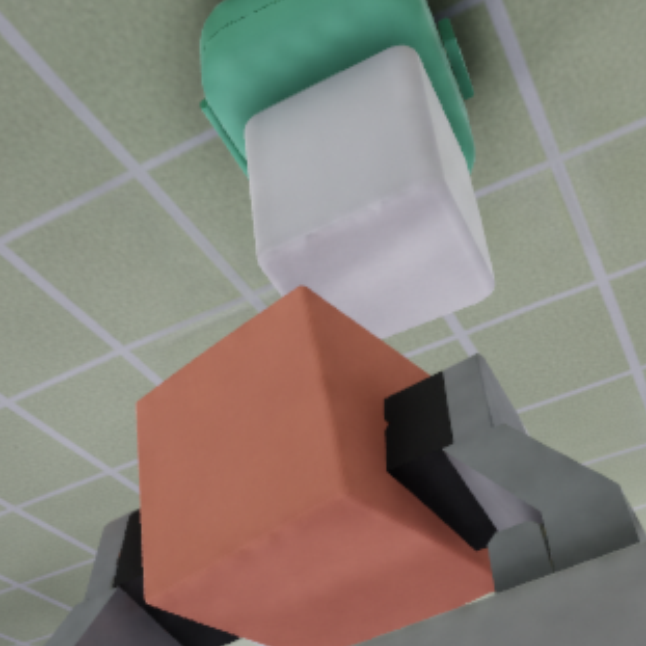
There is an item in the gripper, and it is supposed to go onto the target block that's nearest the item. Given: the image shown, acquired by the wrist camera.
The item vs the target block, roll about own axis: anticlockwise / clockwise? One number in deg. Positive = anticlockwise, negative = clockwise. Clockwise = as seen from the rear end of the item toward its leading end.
16

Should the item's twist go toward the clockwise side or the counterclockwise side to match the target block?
clockwise

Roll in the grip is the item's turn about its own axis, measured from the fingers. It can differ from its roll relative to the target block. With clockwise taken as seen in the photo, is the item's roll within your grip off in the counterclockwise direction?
Yes

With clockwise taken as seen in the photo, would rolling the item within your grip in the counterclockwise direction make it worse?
Yes

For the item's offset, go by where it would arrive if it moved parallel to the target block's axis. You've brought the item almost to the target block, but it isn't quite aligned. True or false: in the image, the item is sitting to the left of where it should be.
True

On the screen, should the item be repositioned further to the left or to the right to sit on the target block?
It should be repositioned further to the right.

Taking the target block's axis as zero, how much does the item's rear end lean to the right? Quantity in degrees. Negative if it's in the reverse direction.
1

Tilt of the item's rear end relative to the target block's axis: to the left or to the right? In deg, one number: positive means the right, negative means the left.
1

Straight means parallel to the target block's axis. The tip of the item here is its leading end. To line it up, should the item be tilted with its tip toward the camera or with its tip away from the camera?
Tilt it 4° with its tip toward the camera.

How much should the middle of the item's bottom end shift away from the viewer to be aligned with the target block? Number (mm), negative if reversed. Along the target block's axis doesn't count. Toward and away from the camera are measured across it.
3

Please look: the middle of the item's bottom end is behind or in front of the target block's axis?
In front

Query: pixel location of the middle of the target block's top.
(378, 279)

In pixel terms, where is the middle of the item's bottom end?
(296, 395)

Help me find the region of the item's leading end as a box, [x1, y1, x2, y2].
[132, 276, 454, 486]

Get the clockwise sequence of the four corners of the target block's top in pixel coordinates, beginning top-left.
(244, 260), (441, 174), (502, 297), (329, 362)

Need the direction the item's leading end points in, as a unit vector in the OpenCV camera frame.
[-0.10, -0.78, 0.62]

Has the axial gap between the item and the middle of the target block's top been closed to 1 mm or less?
No

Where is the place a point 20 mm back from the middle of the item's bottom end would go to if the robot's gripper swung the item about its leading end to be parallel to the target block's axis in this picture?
(310, 511)

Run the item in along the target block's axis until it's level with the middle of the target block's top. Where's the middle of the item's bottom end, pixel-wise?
(282, 285)

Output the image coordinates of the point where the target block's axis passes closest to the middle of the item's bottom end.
(400, 388)
